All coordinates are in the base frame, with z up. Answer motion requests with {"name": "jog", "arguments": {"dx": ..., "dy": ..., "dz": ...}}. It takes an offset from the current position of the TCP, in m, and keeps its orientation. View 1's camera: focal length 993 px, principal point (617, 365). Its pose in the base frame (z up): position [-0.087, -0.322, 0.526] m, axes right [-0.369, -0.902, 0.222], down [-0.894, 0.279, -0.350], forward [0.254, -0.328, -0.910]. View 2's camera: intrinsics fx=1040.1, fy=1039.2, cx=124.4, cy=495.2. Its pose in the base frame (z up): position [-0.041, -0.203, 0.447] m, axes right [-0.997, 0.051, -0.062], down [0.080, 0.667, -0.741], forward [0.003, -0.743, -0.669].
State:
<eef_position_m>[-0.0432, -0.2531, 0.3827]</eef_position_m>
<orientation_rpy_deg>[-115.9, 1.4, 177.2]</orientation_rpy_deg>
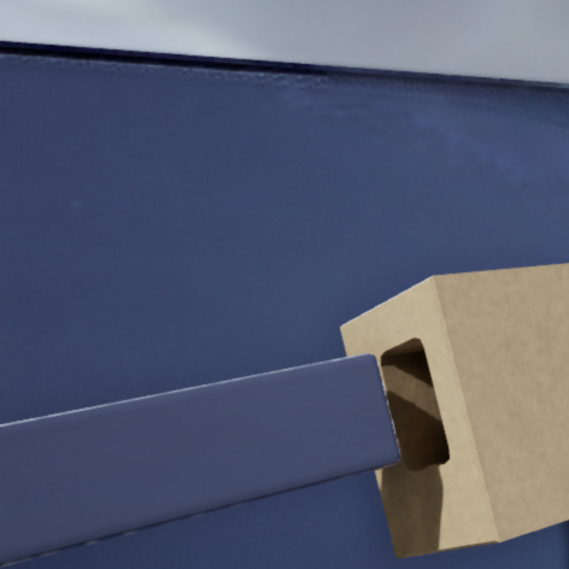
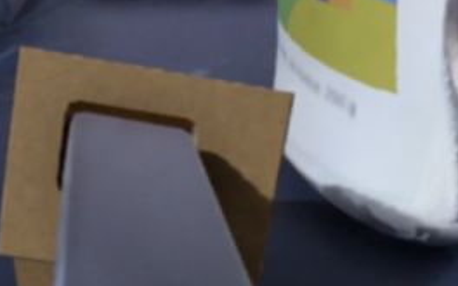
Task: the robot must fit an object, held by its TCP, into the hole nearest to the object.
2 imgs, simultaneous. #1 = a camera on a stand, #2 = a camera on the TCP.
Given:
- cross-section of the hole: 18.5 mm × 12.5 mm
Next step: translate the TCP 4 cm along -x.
{"name": "jog", "arguments": {"dx": -0.0400, "dy": 0.0000, "dz": 0.0000}}
